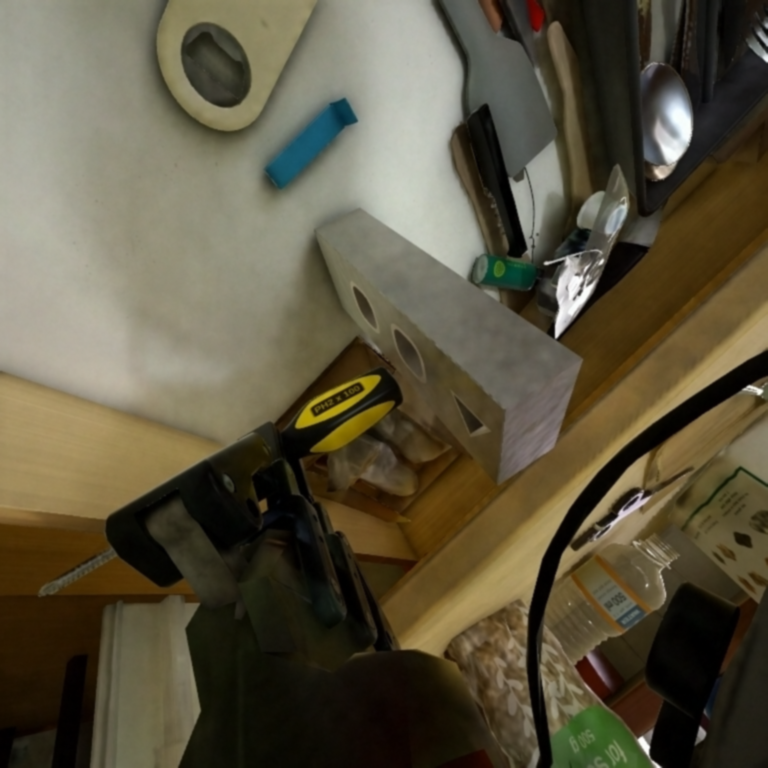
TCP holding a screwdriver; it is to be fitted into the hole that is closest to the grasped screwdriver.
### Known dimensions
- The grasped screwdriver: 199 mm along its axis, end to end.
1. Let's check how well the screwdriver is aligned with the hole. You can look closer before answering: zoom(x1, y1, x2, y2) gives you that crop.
zoom(250, 290, 460, 500)
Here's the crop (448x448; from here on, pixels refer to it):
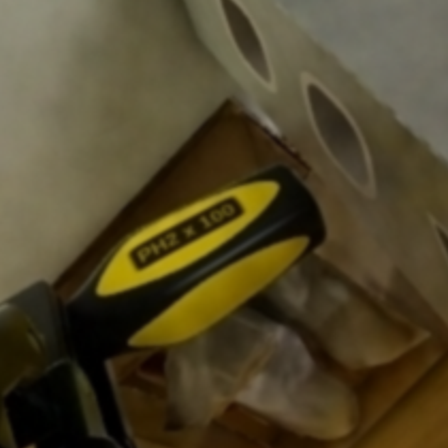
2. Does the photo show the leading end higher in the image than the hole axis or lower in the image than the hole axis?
Lower
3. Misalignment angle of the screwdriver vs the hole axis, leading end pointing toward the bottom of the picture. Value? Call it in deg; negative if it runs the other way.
0
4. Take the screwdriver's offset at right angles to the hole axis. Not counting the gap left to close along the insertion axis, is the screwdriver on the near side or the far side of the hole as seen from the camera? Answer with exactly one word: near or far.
far
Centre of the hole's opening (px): [337, 136]
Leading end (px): [310, 197]
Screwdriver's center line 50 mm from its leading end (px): [144, 296]
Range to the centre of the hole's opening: 19.4 cm
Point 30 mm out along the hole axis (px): [236, 194]
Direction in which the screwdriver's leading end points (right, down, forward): [0.85, -0.50, 0.16]
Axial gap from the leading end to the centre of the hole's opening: 12.4 mm
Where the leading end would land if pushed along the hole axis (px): [349, 174]
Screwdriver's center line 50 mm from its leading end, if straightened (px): [143, 295]
